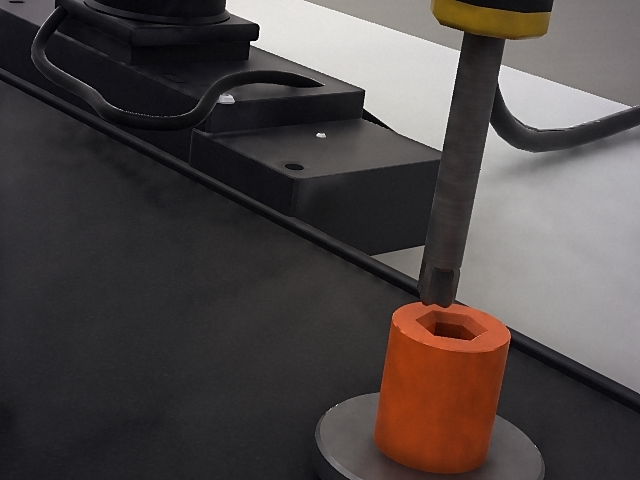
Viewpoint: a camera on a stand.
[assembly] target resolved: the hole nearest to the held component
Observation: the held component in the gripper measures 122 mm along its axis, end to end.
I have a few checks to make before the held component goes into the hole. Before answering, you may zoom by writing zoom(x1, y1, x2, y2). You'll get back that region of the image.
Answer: zoom(330, 170, 560, 400)
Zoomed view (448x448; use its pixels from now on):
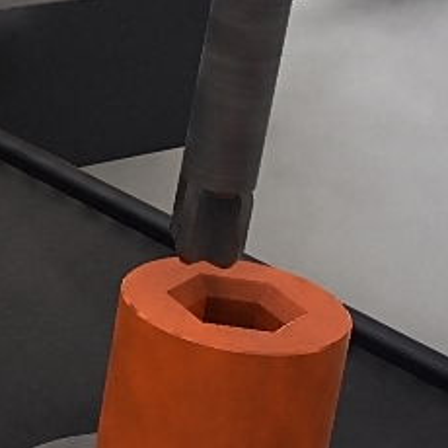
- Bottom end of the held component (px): (203, 258)
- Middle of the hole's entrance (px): (236, 302)
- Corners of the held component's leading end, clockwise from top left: (168, 242), (230, 250), (238, 274), (175, 266)
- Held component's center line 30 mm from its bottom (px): (248, 16)
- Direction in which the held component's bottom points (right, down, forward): [-0.15, 0.93, 0.33]
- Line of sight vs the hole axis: 67°
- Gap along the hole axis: 6.5 mm
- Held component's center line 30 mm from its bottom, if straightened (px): (244, 17)
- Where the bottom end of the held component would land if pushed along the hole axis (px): (194, 308)
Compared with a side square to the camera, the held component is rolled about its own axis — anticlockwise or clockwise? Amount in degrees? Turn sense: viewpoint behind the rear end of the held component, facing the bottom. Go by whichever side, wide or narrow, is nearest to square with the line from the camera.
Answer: Anticlockwise, 11°
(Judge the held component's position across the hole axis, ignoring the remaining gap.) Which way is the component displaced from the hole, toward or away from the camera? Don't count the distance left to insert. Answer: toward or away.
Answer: toward
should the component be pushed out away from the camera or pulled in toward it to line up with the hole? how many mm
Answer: pushed out away from the camera, 4.2 mm
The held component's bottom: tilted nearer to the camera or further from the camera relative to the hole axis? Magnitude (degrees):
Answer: Nearer, 1°
